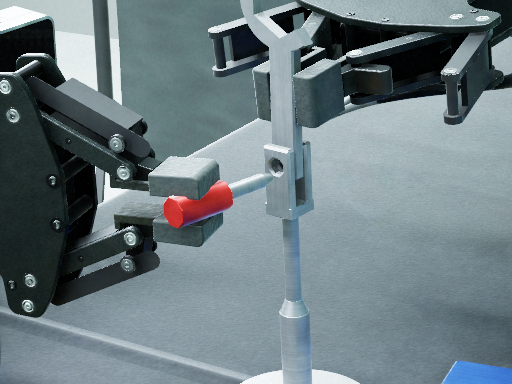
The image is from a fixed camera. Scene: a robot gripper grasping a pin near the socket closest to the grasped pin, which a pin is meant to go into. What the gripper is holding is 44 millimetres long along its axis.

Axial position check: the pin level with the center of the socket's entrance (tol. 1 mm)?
No
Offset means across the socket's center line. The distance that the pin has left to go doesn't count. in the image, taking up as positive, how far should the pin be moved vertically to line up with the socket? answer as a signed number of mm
+2.5 mm
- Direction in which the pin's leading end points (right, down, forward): [0.73, -0.27, 0.62]
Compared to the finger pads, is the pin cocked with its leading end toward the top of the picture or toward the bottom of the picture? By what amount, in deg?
0°
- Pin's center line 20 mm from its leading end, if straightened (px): (231, 195)
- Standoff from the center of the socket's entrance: 8.6 mm
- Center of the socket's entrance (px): (276, 167)
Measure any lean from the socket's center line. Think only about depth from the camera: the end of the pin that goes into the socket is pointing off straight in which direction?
Toward the camera
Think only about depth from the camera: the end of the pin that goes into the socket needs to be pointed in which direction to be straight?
Away from the camera
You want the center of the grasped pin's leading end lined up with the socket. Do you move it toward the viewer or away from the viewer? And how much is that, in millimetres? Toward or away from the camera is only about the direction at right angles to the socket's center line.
4.3 mm away
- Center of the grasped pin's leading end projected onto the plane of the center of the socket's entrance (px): (286, 169)
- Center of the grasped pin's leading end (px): (270, 177)
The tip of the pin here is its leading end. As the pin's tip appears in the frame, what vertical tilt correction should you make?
Tip tilted up
